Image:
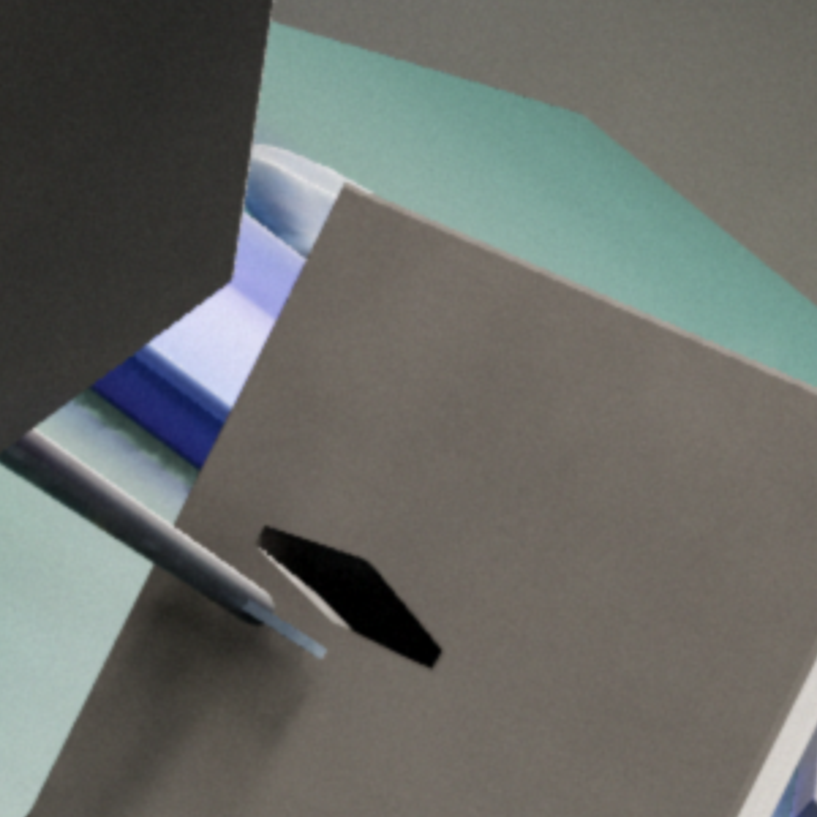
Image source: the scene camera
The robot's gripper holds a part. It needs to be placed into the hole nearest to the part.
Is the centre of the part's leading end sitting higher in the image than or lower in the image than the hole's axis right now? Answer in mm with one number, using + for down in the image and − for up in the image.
1
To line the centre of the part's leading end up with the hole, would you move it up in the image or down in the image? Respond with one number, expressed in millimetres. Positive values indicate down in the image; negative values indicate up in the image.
-1
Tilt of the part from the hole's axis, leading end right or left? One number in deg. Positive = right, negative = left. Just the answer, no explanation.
3
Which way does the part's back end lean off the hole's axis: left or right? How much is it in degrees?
left, 3 deg
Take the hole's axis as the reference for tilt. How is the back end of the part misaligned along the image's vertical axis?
Tilted up
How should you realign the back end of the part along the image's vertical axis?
Tilt it down
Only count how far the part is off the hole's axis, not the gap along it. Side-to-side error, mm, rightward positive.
-9 mm
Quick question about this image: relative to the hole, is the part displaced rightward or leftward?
It's displaced leftward.
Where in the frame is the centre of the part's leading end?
(252, 605)
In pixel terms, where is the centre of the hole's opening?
(350, 591)
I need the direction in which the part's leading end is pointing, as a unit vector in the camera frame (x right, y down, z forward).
[0.26, 0.13, 0.96]
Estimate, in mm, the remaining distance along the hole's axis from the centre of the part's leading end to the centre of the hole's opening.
2 mm
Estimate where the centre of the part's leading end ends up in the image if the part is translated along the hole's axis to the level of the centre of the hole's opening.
(259, 610)
